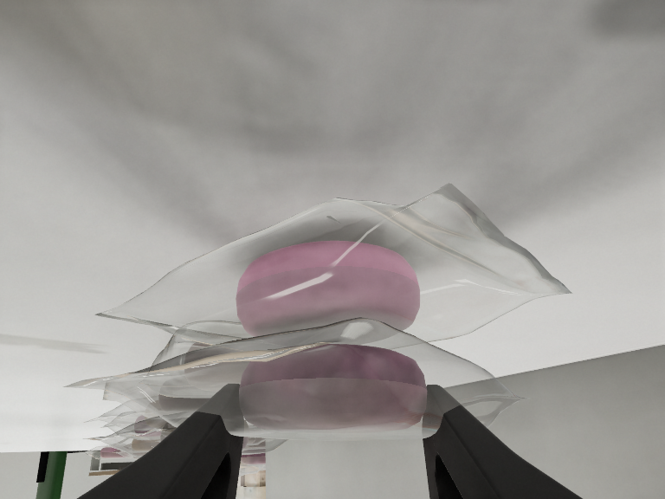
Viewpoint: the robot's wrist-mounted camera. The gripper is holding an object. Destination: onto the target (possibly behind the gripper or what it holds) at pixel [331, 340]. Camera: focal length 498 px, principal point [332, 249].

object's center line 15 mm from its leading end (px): [333, 420]
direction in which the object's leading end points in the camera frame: [0.00, -0.92, 0.40]
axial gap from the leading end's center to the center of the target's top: 1.3 mm
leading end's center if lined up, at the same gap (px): [331, 346]
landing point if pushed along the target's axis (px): [333, 346]
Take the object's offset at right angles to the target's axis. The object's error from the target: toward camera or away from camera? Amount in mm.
Away from camera, 6.6 mm.
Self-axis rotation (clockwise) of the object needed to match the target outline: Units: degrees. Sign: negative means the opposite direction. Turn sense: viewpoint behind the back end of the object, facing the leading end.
-2
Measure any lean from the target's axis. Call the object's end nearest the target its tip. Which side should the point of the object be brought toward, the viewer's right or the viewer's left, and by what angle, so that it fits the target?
The viewer's left, 3°
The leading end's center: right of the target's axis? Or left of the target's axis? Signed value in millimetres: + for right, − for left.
0.6
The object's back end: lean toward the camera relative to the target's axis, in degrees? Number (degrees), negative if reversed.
0
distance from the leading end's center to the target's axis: 6.7 mm
